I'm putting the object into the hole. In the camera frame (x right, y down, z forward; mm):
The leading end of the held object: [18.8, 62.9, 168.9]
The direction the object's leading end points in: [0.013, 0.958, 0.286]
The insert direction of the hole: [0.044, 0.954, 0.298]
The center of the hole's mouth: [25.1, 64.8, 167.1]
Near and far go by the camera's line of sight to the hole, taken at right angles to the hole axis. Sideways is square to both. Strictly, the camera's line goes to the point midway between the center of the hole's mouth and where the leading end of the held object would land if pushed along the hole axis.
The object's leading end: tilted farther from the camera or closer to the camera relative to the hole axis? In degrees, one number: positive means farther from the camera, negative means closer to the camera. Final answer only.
-1
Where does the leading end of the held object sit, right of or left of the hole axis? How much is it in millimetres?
left, 6.5 mm
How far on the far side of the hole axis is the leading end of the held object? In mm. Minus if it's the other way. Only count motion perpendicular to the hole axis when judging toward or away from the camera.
1.5
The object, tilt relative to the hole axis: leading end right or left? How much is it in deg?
left, 2°
